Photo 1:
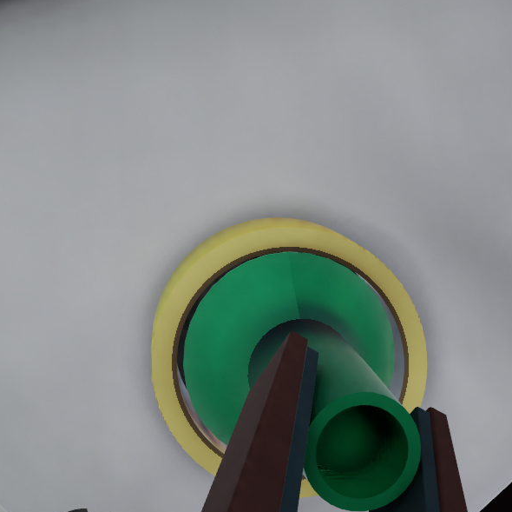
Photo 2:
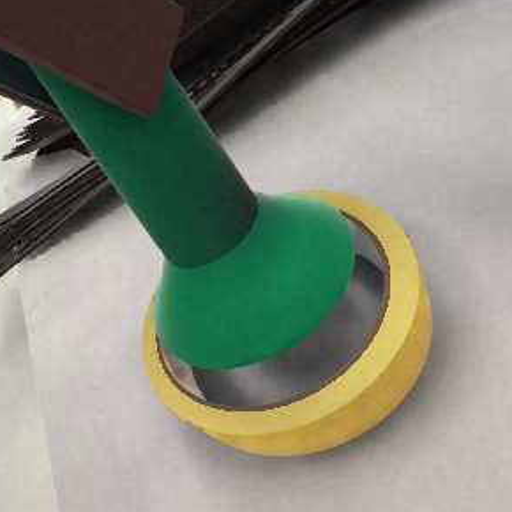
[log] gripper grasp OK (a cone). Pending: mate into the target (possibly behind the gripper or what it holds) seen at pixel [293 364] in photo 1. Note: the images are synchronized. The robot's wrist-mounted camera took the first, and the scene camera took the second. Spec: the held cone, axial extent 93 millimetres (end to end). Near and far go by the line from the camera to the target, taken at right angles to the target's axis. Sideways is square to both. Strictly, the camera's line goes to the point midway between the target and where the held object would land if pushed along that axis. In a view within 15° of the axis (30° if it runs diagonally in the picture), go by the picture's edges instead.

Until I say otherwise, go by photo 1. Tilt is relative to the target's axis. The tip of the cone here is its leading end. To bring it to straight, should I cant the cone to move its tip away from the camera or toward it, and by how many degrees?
Tip toward the camera, 2°
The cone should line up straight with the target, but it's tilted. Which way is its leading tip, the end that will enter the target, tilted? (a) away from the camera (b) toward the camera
a
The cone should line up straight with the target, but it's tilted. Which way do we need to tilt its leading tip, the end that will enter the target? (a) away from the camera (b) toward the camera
b
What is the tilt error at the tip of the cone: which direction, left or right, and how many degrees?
Left, 2°
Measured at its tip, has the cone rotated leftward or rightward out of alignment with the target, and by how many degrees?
Leftward, 2°
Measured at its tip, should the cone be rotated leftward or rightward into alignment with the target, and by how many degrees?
Rightward, 2°
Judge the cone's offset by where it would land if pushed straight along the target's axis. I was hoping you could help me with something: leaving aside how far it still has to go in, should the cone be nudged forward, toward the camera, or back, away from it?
back
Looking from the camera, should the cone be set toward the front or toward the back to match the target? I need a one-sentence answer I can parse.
It should be set toward the back.
